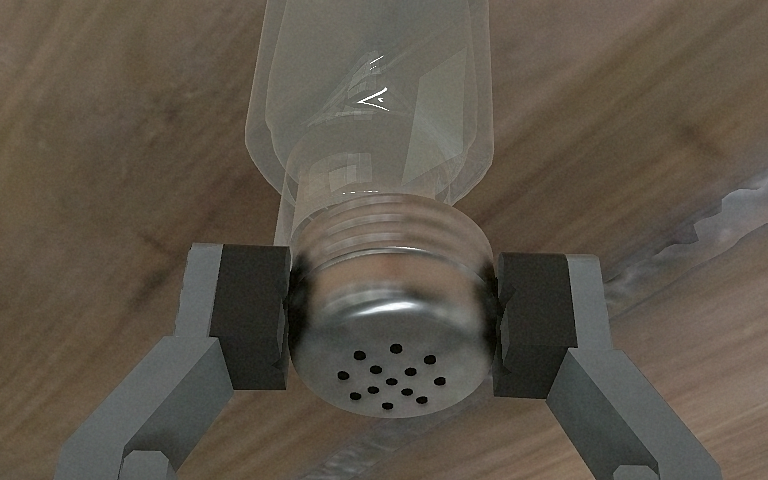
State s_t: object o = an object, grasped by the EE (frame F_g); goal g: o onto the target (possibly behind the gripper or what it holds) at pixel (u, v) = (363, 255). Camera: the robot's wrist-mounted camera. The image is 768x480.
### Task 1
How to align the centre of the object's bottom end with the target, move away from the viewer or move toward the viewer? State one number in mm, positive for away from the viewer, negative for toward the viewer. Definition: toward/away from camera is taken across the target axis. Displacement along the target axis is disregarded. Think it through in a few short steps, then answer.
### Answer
Leading end at [392, 267], target at [363, 255]
Gap along the axis ≈ 4.6 mm
Pushed straight on, it lands at [393, 247]
Its miss has a component of 9.9 px toward the viewer
Scale that way ≈ 4.13 px/mm
Offset = 9.9 / 4.13 = 2.4 mm
Answer: 2.4

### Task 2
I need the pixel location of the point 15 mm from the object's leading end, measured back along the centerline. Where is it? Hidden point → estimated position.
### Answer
[392, 340]

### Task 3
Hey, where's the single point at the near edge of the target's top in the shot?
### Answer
[364, 188]

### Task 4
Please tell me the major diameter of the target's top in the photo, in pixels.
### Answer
178

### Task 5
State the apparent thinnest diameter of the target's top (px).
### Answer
122

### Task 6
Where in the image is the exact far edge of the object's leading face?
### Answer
[388, 330]

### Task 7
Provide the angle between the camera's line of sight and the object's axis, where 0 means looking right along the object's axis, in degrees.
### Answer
47

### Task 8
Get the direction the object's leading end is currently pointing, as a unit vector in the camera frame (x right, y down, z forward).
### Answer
[0.01, -0.71, 0.70]
